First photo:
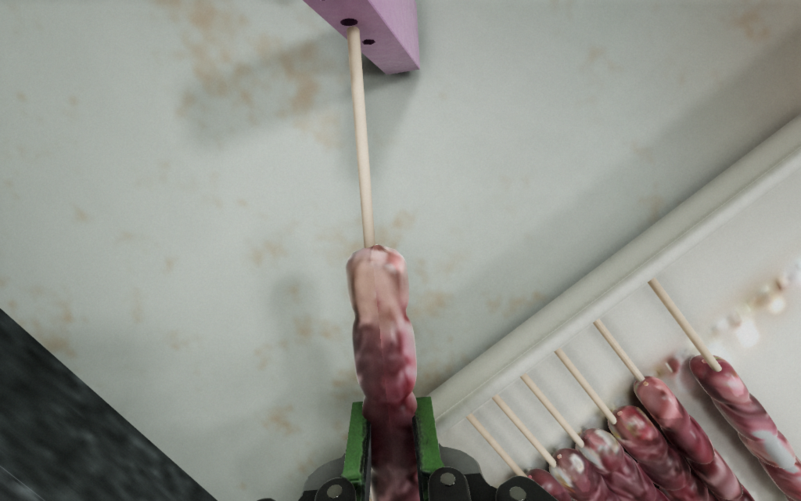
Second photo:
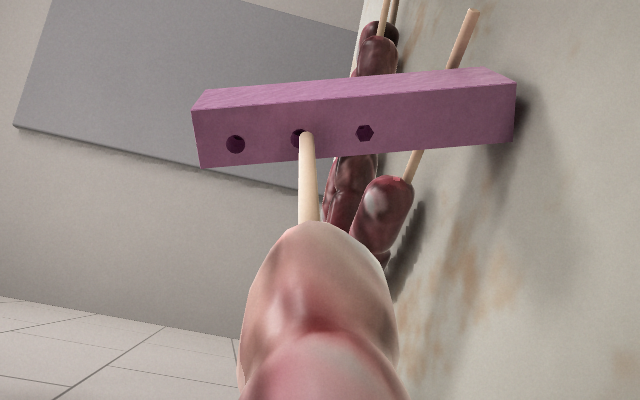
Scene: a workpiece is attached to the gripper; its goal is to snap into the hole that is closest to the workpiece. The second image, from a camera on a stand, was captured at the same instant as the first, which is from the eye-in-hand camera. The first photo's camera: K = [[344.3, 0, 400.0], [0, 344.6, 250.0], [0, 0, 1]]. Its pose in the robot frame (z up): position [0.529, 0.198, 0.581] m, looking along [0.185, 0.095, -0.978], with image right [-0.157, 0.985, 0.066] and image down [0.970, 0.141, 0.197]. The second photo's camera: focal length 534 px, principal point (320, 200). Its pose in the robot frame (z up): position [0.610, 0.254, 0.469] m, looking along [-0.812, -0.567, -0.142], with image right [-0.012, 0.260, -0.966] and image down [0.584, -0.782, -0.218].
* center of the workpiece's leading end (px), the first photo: (352, 28)
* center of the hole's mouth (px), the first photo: (349, 22)
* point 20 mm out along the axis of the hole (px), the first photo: (355, 88)
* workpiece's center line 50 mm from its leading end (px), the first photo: (367, 183)
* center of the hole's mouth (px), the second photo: (300, 138)
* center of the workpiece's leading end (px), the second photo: (306, 138)
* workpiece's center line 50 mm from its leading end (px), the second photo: (310, 211)
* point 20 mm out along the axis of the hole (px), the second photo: (301, 162)
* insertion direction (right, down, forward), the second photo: [-0.05, -0.39, 0.92]
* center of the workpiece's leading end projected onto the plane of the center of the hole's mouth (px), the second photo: (306, 137)
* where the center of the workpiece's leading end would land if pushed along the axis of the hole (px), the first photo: (352, 24)
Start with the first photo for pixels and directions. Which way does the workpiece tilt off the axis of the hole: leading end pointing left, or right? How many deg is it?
0 deg
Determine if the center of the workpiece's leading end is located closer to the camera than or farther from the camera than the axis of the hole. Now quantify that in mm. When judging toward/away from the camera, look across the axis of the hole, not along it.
farther, 1.5 mm
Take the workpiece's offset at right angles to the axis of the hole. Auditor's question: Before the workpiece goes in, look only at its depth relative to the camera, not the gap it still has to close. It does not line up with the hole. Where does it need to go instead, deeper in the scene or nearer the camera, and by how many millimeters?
Nearer the camera, 1.5 mm
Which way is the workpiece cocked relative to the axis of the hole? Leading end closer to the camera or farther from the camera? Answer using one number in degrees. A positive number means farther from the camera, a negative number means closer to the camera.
+1
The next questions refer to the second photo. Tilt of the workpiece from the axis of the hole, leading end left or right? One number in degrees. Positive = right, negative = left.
+1
